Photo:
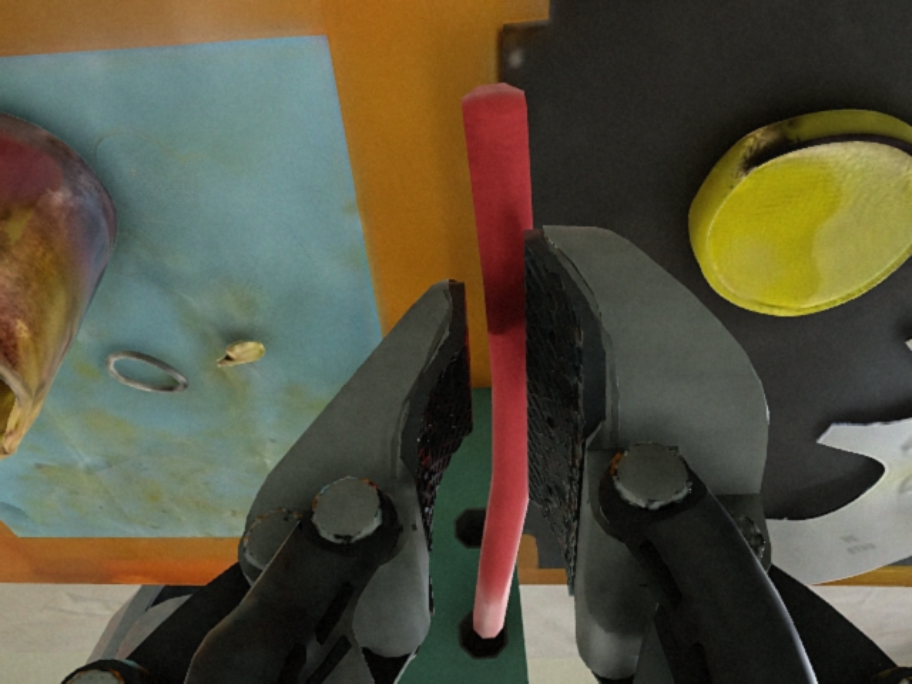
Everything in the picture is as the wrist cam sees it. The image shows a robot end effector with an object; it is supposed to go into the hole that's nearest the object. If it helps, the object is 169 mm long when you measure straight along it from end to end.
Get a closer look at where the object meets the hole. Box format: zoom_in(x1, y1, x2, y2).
zoom_in(410, 534, 560, 684)
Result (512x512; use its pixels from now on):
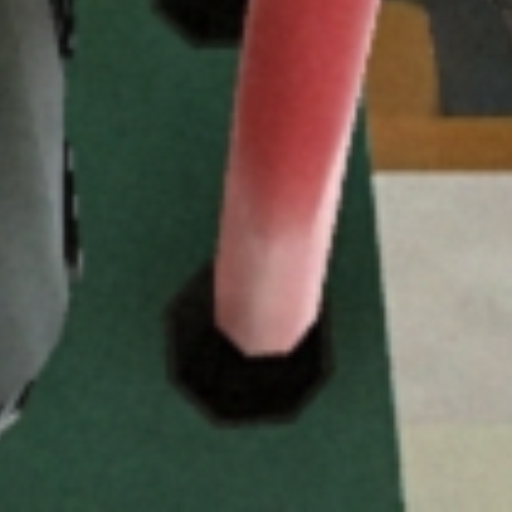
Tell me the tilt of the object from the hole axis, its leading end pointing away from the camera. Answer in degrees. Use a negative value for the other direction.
0
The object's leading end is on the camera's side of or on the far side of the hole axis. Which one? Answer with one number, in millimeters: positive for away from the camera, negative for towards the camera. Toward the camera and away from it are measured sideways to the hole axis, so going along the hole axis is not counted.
0.1
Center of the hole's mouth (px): [248, 340]
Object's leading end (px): [265, 301]
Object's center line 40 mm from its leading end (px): [265, 82]
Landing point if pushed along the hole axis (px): [266, 338]
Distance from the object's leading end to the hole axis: 1.6 mm
